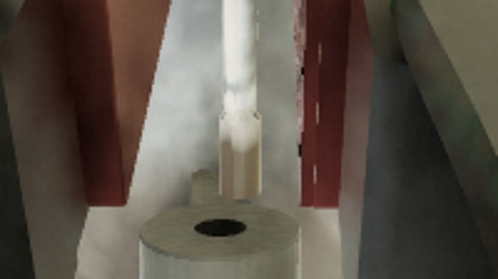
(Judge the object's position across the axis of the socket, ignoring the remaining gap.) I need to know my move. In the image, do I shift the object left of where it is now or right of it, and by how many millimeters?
Left of it, 2.8 mm

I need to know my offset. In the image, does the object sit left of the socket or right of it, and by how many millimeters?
Right of it, 2.8 mm

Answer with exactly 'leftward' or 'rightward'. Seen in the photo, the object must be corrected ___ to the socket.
leftward

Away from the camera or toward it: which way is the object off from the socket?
toward

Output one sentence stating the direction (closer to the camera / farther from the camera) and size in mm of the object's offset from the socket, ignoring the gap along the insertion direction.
The object is 2.1 mm closer to the camera.
